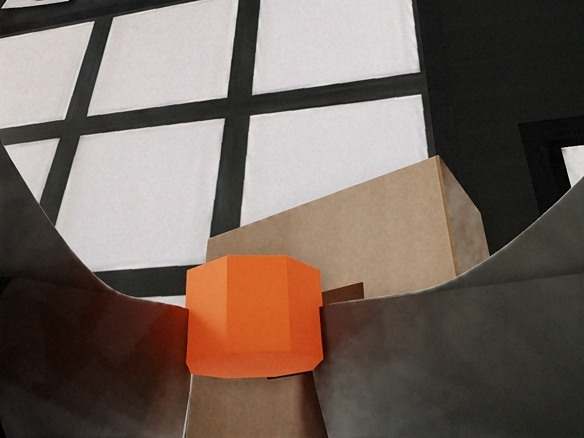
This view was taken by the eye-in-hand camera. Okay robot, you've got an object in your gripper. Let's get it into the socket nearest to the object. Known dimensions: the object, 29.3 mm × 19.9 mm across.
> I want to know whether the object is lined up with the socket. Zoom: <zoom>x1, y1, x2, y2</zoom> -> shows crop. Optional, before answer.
<zoom>180, 168, 450, 438</zoom>
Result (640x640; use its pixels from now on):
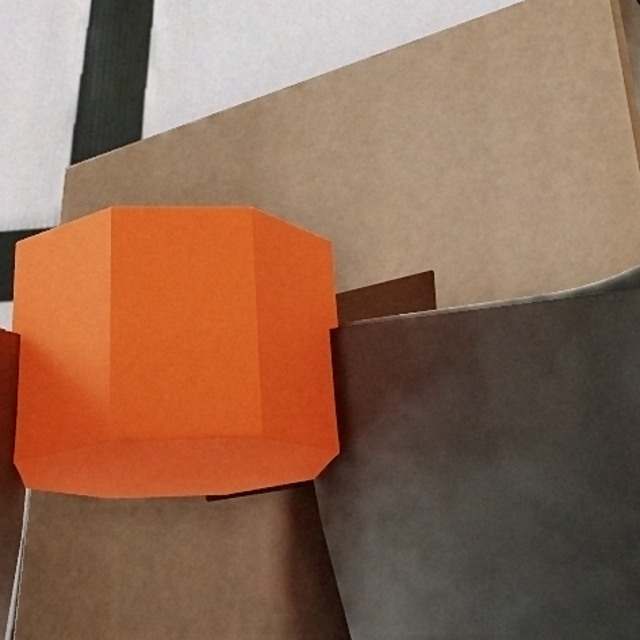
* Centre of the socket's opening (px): (317, 387)
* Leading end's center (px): (269, 386)
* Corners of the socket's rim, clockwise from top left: (212, 325), (433, 269), (447, 464), (206, 502)
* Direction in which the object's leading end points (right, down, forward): [0.61, 0.32, 0.72]
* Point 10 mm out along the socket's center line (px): (266, 363)
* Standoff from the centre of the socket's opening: 11 mm
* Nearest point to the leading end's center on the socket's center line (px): (263, 361)
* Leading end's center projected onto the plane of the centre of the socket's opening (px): (325, 411)
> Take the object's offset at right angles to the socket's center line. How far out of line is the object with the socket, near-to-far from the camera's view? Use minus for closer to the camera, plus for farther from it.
-2 mm
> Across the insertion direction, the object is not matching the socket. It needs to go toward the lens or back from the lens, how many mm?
Back from the lens, 2 mm.
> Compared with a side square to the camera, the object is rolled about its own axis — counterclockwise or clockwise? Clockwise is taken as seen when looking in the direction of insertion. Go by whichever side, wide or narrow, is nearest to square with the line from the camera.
Counterclockwise
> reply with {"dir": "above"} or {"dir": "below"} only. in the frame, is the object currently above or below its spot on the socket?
{"dir": "below"}
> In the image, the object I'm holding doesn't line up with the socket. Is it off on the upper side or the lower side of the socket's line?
lower
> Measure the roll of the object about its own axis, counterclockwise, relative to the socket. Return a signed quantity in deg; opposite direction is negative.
0
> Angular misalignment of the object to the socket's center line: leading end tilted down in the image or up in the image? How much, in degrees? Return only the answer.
Up, 6 degrees
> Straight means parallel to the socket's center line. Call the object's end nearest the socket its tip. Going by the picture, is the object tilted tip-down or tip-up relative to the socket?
tip-up
